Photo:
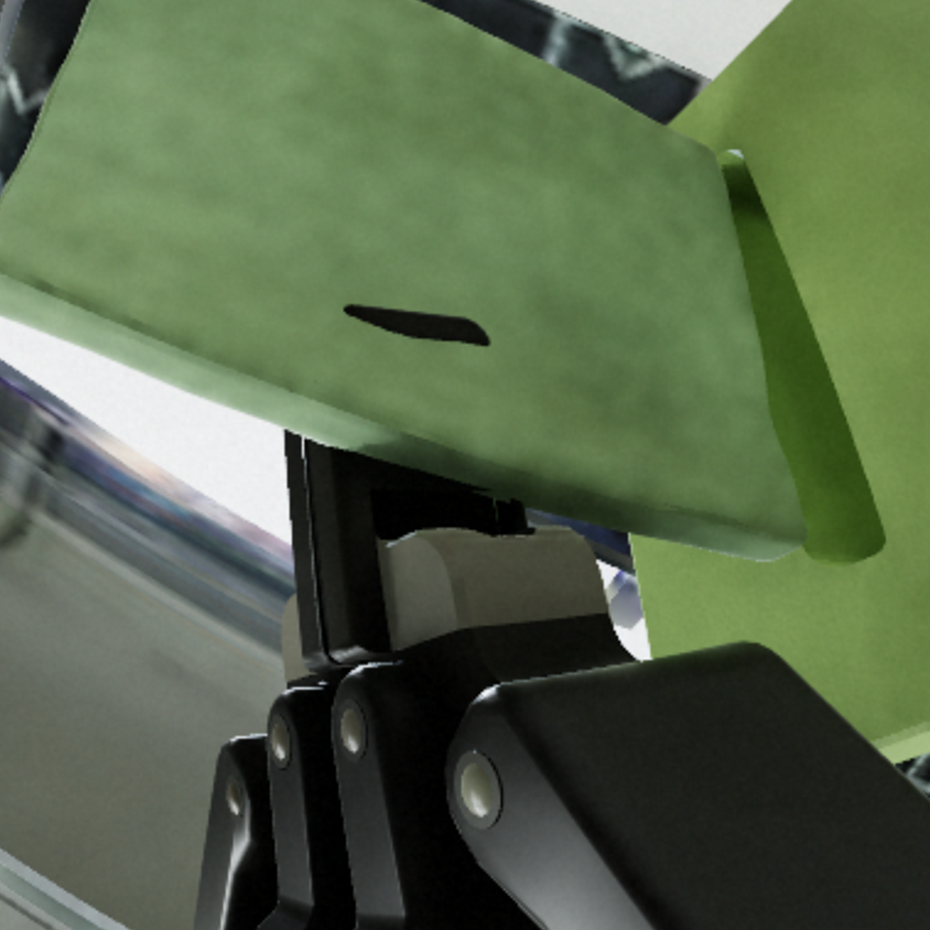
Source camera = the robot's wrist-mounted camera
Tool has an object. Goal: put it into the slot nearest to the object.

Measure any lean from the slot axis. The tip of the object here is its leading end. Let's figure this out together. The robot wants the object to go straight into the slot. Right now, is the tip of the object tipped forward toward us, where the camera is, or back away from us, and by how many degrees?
Forward toward us, 8 degrees.
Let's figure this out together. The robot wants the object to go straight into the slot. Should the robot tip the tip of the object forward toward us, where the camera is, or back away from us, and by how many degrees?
Back away from us, 8 degrees.
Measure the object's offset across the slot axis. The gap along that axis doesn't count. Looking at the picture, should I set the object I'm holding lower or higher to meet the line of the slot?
higher
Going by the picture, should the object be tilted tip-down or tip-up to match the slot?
tip-up
